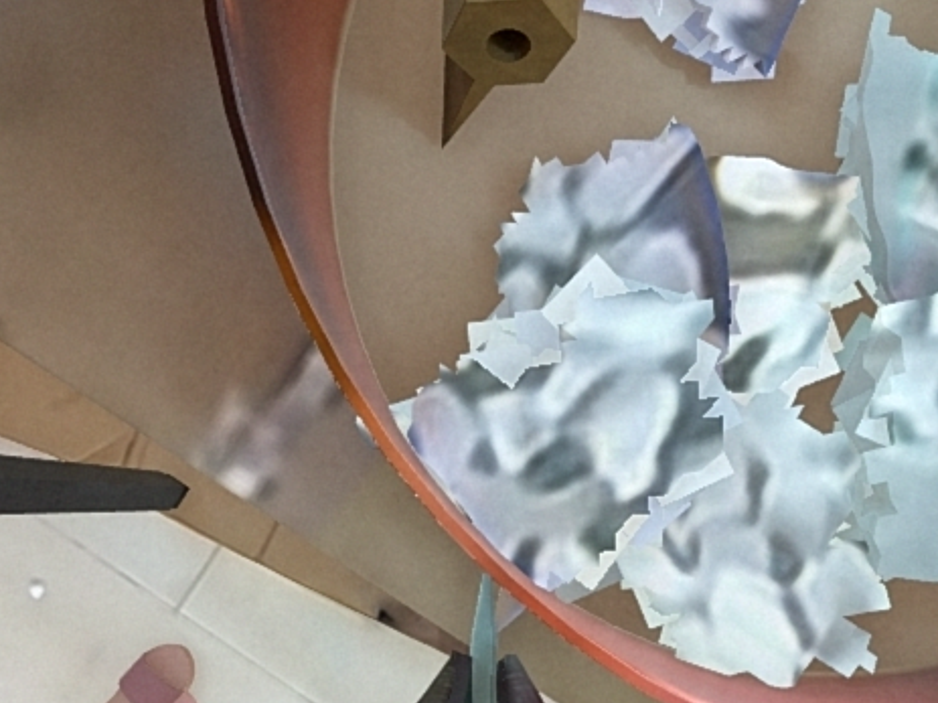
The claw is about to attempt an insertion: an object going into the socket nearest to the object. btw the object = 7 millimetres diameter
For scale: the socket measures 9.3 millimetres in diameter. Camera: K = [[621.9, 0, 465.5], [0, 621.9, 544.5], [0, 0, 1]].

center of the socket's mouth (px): (508, 46)
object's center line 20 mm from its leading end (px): (483, 653)
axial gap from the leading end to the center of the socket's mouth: 109.1 mm
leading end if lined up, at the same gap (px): (485, 574)
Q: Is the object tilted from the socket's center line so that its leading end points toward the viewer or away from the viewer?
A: toward
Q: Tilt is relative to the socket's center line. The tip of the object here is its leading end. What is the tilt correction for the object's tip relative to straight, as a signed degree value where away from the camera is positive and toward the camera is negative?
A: +14.7°
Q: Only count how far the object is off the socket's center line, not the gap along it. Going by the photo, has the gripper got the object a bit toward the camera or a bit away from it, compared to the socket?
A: A bit away from the camera, 2.6 mm.
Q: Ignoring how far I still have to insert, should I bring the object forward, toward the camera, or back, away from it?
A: I should bring it forward.
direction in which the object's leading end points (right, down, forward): [0.03, -0.95, -0.32]
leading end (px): (487, 572)
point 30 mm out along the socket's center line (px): (501, 197)
